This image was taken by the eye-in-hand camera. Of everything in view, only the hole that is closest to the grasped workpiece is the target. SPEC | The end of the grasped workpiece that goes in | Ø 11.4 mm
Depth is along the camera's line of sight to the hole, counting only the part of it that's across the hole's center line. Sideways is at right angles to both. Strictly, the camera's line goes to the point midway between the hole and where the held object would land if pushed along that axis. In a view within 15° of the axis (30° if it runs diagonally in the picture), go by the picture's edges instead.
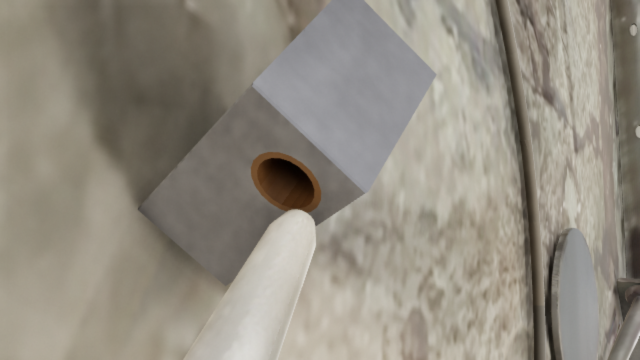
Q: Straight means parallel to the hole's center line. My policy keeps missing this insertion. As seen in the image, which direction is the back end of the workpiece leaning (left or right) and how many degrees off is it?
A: Right, 5 degrees
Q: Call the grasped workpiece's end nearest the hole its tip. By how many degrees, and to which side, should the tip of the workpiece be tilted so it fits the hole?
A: 5° to the right
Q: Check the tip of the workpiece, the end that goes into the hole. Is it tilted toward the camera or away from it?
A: Away from it
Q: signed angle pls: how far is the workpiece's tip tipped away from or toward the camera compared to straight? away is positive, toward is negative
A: +9°
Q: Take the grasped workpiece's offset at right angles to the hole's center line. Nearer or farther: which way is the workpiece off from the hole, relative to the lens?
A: Farther
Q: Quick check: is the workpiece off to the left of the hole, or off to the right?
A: It's off to the right.
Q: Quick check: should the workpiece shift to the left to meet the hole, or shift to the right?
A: It should shift to the left.
